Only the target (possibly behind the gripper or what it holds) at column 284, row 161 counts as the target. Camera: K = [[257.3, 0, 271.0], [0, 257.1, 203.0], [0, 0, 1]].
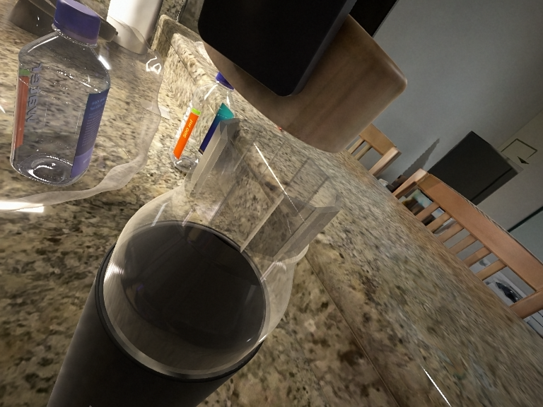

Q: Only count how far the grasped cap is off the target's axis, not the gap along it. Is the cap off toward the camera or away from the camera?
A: away from the camera

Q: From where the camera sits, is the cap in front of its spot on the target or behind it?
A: behind

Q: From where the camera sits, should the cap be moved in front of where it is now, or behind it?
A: in front

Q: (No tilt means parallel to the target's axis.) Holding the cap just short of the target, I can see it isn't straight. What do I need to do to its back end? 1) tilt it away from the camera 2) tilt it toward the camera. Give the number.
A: 1

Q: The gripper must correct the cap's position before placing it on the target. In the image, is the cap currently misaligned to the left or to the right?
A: To the left

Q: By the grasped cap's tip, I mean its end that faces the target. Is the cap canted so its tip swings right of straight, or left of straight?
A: Left
